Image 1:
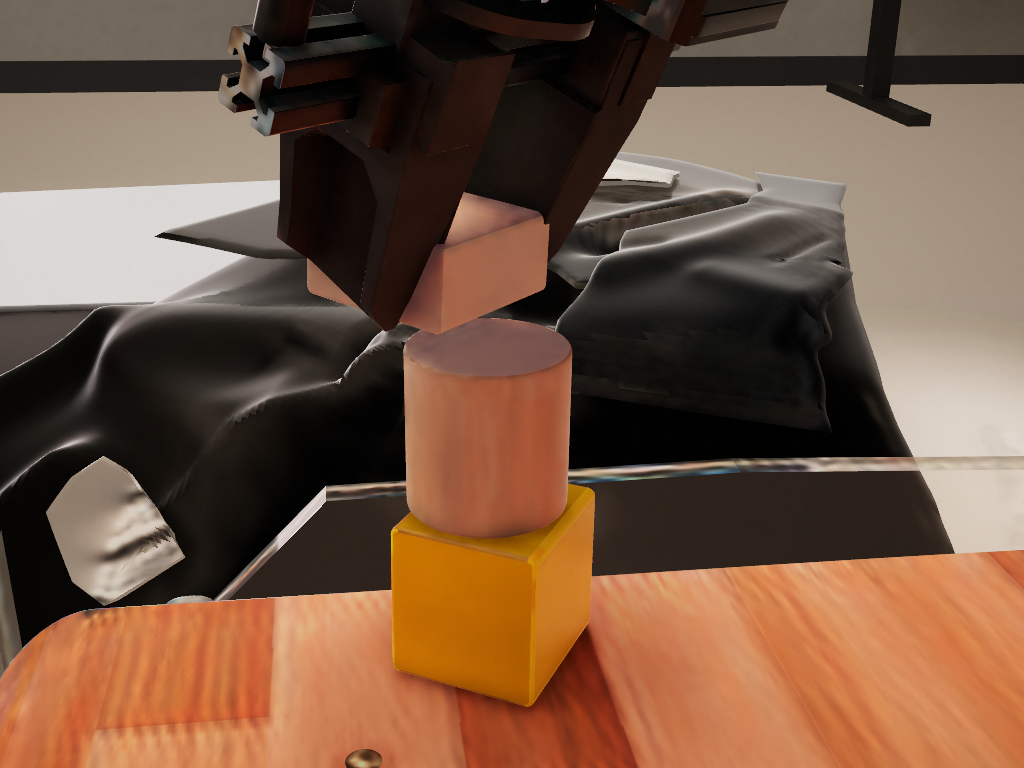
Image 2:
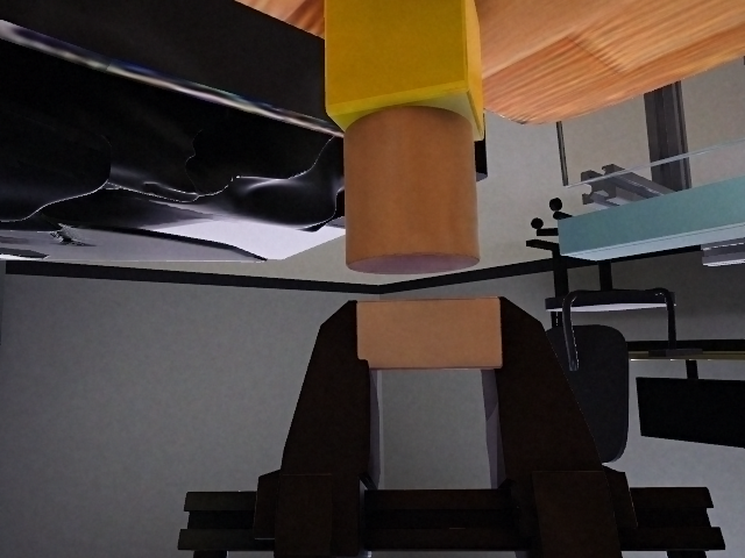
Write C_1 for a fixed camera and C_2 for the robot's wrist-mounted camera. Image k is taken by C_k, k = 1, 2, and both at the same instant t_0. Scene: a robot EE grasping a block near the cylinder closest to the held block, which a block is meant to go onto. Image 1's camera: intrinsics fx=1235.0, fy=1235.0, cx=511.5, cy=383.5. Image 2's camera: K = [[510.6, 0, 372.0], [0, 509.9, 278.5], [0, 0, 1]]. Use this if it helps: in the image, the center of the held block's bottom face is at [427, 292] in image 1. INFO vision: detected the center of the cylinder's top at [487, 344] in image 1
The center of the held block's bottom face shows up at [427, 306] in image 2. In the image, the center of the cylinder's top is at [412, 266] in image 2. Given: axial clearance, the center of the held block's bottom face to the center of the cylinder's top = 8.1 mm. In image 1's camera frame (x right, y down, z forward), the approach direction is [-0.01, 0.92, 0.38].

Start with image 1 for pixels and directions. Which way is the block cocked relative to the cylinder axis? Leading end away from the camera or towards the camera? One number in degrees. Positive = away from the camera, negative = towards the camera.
+1
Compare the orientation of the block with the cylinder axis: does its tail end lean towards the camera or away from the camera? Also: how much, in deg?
1° towards
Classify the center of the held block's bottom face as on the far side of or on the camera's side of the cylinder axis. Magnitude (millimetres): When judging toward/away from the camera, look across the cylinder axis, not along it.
4 mm to the far side
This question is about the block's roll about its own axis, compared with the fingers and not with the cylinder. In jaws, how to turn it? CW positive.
+2°
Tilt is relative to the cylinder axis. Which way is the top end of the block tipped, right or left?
It's tipped right.
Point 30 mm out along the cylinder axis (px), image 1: [488, 172]
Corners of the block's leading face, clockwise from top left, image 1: [304, 292], [417, 254], [547, 291], [440, 337]
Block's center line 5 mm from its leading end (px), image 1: [428, 264]
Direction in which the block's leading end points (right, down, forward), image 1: [-0.05, 0.91, 0.40]
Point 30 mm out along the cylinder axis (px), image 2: [417, 406]
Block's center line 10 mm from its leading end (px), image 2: [428, 348]
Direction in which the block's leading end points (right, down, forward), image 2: [-0.01, -0.99, 0.17]
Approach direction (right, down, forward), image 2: [-0.02, -0.99, 0.13]
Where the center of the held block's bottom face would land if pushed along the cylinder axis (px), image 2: [425, 272]
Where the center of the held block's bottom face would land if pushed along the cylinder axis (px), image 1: [428, 336]
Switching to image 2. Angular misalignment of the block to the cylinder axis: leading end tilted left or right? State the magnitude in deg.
0°
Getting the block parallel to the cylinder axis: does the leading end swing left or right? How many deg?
0°
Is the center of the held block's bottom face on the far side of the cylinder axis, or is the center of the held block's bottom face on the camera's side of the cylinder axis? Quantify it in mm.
11 mm to the far side
